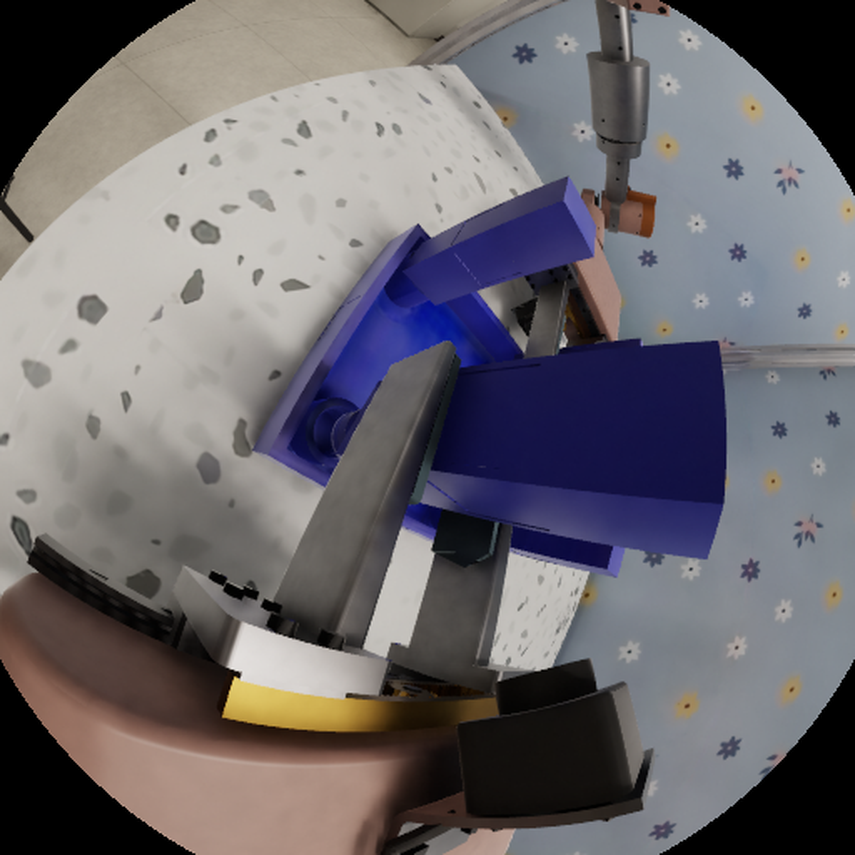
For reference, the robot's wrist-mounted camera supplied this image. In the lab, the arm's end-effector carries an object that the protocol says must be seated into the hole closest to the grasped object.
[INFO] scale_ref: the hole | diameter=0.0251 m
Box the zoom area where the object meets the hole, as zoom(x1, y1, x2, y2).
zoom(240, 300, 500, 560)
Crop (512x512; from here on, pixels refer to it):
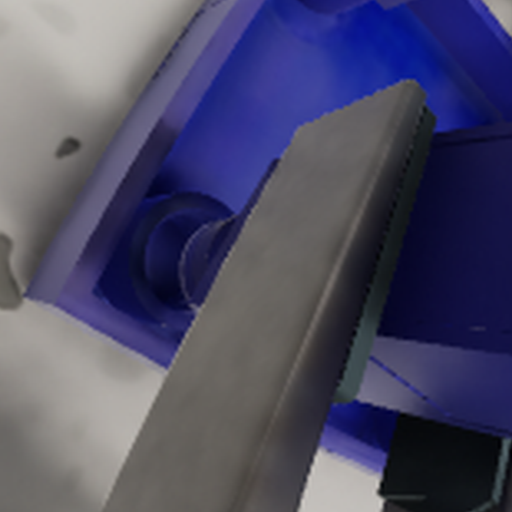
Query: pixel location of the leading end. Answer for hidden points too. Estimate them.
(220, 270)
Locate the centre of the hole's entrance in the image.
(192, 261)
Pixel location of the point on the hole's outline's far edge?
(238, 263)
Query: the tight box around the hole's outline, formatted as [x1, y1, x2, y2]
[144, 208, 238, 314]
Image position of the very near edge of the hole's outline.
(143, 259)
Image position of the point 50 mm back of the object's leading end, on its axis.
(385, 282)
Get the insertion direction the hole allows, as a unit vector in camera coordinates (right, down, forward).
[-0.68, 0.00, 0.74]
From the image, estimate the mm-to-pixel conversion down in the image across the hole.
4.3
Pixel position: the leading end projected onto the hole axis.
(231, 262)
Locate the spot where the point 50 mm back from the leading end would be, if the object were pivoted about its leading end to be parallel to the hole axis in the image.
(386, 278)
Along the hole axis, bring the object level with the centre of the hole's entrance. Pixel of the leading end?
(182, 268)
